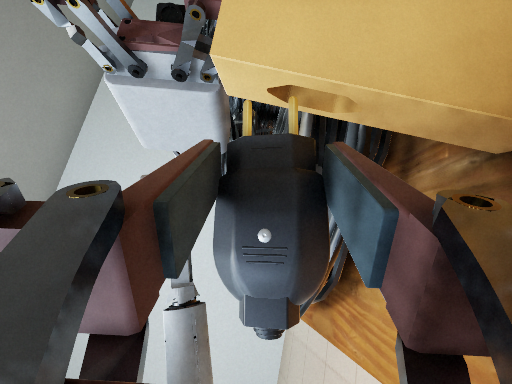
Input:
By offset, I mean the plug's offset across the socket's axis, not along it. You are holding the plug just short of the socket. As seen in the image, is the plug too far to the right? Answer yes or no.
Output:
No
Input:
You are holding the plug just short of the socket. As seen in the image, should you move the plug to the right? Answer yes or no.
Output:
Yes
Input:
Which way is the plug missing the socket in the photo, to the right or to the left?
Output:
It's missing it to the left.
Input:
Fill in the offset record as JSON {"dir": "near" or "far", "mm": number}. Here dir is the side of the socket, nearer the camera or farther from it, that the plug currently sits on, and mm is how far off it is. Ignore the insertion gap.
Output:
{"dir": "near", "mm": 4}
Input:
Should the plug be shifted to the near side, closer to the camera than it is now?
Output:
No
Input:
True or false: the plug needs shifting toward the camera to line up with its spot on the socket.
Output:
False
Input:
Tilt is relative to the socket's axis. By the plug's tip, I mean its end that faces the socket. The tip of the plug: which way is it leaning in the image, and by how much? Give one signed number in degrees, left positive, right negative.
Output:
13°
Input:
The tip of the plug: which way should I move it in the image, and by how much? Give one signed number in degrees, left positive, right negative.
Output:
-13°
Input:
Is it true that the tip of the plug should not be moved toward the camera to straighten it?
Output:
No
